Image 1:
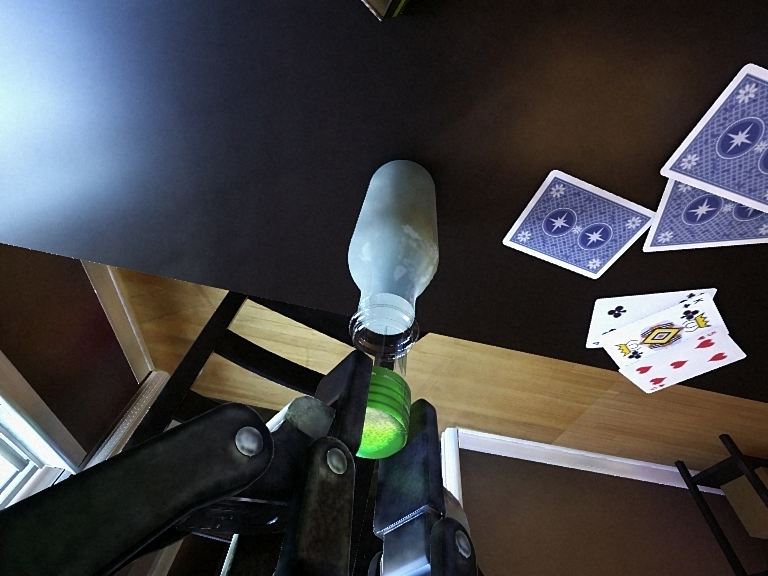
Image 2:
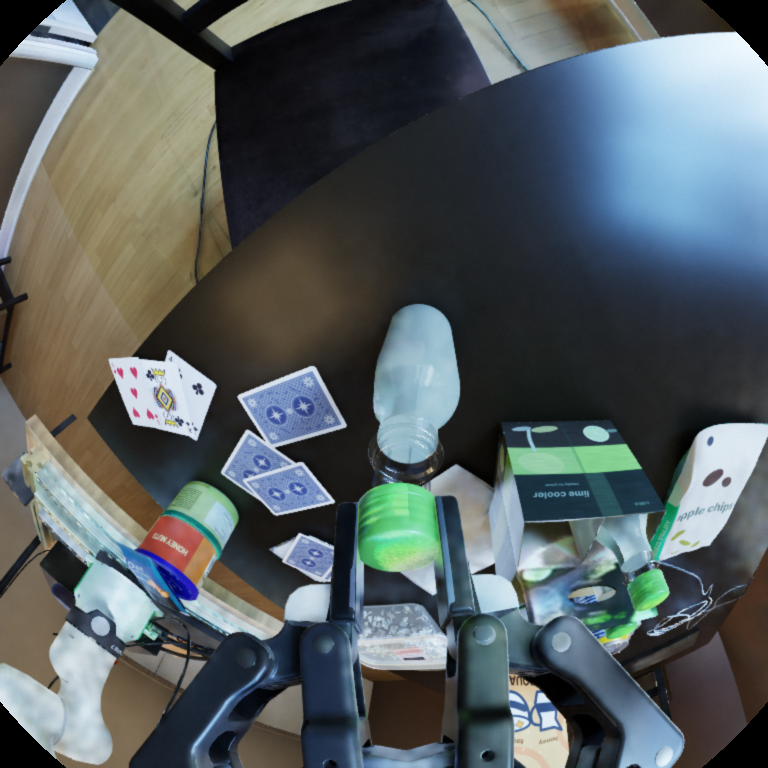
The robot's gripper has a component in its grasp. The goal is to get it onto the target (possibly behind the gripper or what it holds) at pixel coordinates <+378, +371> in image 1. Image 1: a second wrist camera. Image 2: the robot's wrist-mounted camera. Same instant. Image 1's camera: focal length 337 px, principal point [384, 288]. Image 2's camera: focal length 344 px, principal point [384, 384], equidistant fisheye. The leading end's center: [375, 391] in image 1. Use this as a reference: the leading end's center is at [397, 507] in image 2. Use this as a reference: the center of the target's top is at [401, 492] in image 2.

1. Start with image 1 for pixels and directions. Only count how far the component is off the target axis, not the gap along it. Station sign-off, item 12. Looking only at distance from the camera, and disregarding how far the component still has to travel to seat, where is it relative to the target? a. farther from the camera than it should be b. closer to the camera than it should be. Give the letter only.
a

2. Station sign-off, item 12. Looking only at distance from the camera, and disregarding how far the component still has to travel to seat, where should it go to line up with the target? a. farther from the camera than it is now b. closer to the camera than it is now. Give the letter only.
b

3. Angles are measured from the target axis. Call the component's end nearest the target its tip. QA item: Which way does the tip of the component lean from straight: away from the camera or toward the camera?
The tip leans 8° away from the camera.

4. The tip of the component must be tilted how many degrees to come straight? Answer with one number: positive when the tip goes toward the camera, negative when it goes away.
+8°
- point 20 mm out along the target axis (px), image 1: [371, 421]
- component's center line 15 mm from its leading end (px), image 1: [368, 428]
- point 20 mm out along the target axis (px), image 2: [394, 538]
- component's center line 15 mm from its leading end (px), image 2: [398, 547]
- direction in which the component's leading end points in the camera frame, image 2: [0.01, -0.53, 0.85]
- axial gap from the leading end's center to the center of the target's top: 0.0083 m
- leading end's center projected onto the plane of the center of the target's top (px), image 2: [400, 490]
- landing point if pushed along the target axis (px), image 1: [377, 372]
